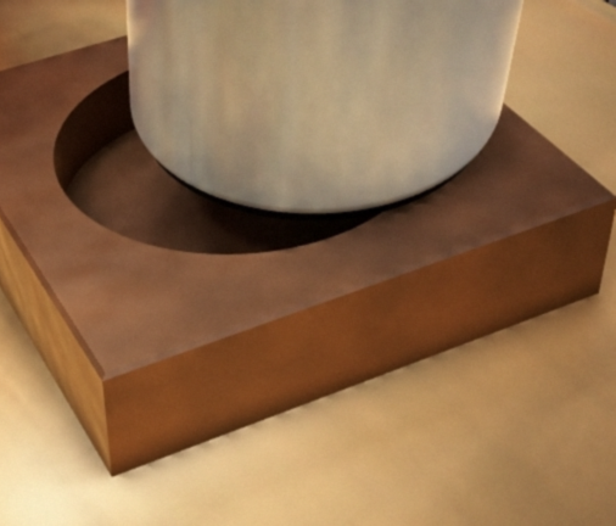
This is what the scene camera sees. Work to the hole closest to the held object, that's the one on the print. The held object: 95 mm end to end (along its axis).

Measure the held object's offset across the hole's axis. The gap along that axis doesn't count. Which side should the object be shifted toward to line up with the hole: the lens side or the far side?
the lens side
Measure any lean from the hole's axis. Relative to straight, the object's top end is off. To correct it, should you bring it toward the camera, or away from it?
away
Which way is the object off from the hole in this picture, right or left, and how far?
Right, 13.8 mm
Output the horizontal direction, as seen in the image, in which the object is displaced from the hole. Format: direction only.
right
